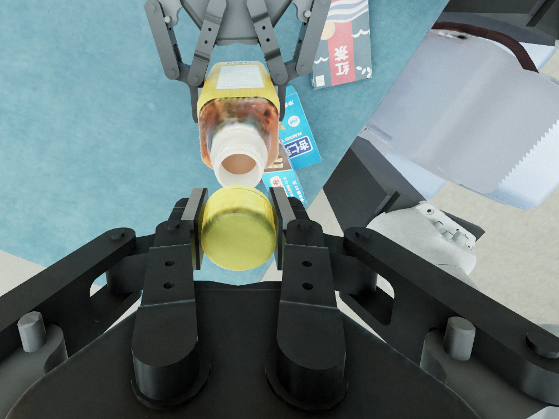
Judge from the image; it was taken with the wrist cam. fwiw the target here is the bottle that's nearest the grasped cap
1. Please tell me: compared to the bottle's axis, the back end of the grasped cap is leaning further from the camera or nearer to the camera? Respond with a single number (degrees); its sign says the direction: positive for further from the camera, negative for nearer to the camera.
0
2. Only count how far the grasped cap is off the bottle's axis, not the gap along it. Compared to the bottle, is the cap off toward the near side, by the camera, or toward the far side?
Toward the far side, 6.0 mm.
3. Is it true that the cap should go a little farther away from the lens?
No
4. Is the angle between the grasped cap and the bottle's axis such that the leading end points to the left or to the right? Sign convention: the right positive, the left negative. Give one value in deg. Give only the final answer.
0
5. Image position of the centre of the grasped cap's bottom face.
(238, 213)
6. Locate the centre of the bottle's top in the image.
(238, 172)
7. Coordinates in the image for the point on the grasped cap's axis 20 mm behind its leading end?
(238, 241)
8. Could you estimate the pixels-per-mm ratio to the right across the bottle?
1.9
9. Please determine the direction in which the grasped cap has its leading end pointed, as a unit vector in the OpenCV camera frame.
[0.04, -0.42, 0.90]
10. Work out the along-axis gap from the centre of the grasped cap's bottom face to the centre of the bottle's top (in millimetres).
28.8 mm
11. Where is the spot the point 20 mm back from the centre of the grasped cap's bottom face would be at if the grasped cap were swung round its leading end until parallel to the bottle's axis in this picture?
(238, 241)
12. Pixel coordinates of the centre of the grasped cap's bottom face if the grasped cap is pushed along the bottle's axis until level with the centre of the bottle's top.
(238, 182)
